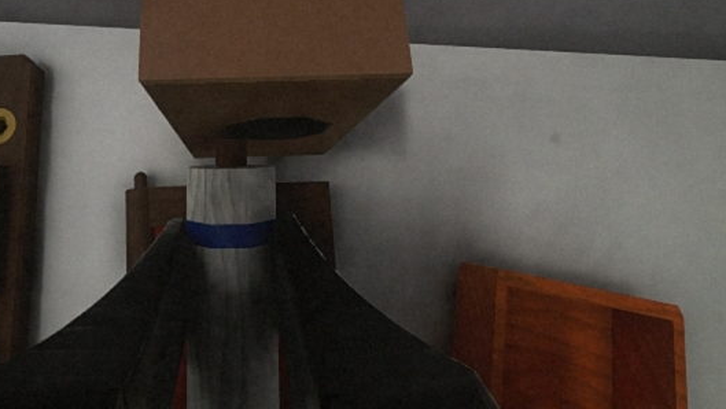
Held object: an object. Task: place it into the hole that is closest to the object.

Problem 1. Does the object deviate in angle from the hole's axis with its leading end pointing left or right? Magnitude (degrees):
1° right

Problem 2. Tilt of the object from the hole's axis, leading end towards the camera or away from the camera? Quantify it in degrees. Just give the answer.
10° towards
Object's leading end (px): [230, 137]
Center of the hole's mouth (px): [278, 129]
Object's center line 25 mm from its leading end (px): [231, 227]
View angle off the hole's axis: 78°
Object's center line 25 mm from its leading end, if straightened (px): [232, 228]
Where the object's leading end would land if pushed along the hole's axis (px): [230, 132]
